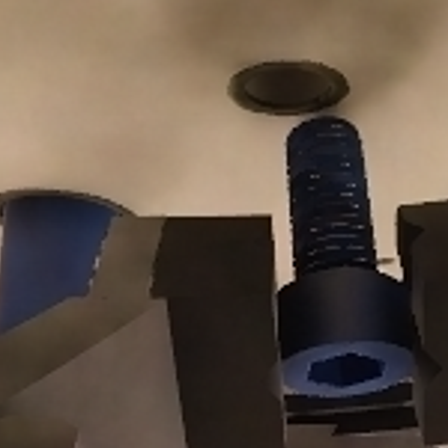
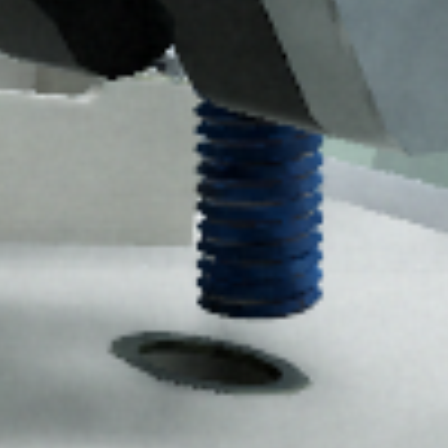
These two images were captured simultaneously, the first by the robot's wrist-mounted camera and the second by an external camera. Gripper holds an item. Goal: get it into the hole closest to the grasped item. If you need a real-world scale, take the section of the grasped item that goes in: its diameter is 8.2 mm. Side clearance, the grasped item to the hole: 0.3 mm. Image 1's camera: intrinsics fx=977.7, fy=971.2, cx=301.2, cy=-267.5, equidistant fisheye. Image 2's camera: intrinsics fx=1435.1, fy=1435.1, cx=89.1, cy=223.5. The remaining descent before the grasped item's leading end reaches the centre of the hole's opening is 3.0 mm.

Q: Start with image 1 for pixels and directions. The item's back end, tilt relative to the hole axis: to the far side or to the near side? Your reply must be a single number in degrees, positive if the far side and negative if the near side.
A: -13

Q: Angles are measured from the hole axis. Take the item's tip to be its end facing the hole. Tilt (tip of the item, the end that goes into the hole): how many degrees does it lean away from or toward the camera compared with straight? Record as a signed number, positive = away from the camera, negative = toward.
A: 13°

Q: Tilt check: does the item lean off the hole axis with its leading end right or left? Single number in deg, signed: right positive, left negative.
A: -1

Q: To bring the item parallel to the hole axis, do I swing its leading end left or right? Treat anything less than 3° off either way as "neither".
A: neither

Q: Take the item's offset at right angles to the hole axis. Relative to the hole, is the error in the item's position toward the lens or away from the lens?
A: Away from the lens

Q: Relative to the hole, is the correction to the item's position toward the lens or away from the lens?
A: Toward the lens

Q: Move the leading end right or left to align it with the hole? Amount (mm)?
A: 3.4 mm left

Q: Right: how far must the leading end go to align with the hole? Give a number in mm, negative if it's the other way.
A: -3.4
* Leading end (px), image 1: (323, 140)
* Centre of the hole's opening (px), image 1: (287, 89)
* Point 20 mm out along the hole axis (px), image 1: (297, 270)
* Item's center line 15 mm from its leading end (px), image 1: (335, 255)
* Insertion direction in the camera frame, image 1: [-0.05, -0.65, 0.76]
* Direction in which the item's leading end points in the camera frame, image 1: [-0.06, -0.47, 0.88]
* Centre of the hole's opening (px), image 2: (209, 362)
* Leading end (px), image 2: (259, 299)
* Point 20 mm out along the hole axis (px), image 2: (267, 36)
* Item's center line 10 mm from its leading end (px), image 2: (258, 150)
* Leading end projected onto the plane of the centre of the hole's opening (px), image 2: (251, 342)
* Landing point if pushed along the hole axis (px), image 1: (321, 116)
